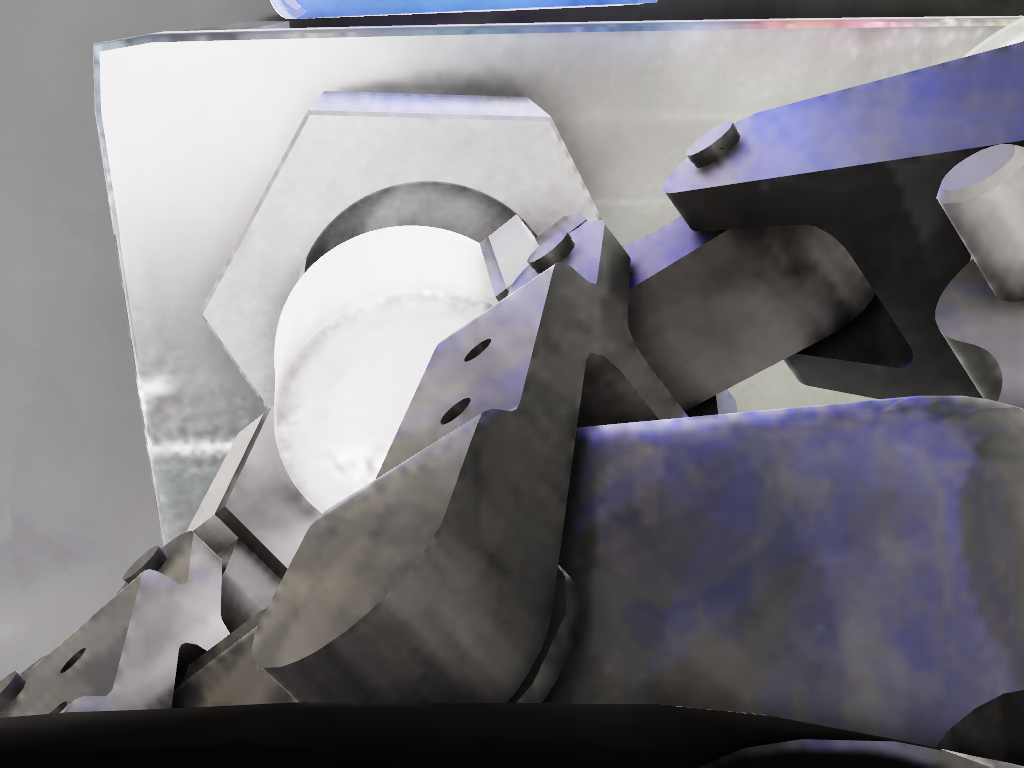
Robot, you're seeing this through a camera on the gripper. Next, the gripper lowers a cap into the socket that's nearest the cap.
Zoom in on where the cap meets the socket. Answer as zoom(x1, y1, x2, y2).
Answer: zoom(210, 80, 680, 550)
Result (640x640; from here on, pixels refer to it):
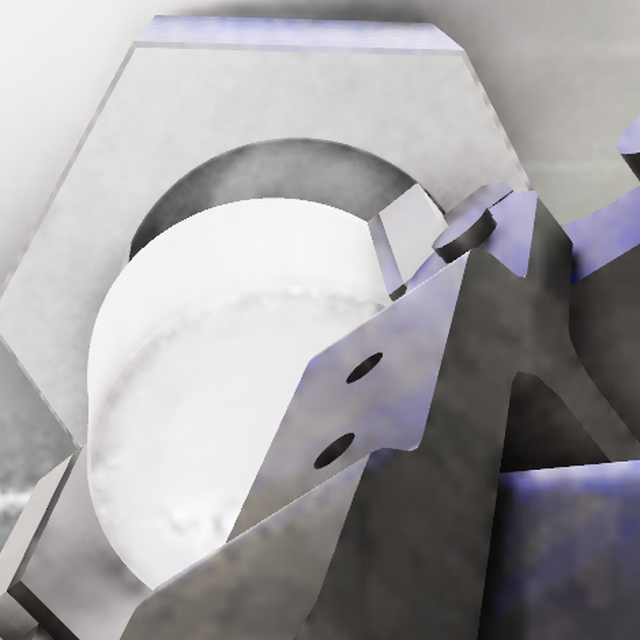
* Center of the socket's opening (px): (299, 320)
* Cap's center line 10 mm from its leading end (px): (279, 410)
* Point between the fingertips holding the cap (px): (288, 416)
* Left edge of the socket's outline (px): (115, 327)
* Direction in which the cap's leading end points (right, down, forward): [-0.16, -0.45, 0.88]
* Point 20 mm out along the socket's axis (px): (304, 380)
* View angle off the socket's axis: 18°
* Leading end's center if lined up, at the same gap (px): (300, 333)
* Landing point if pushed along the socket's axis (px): (272, 356)
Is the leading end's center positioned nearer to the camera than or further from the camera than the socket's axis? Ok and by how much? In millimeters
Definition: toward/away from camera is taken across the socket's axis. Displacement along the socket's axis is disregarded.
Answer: Further, 4.3 mm
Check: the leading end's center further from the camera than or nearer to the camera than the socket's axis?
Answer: Further
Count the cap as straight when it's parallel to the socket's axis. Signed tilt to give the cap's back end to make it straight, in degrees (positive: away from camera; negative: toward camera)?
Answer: -5°
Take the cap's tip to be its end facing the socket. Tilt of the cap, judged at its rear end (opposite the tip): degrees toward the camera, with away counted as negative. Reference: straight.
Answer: -5°
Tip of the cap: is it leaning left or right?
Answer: Left.
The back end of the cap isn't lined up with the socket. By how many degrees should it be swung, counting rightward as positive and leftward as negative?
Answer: -4°
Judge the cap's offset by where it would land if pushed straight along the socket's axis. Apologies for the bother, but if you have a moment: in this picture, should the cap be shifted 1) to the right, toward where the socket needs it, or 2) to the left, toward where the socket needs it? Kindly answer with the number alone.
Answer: 1
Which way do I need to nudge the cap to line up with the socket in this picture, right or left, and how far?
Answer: Right, 3.3 mm
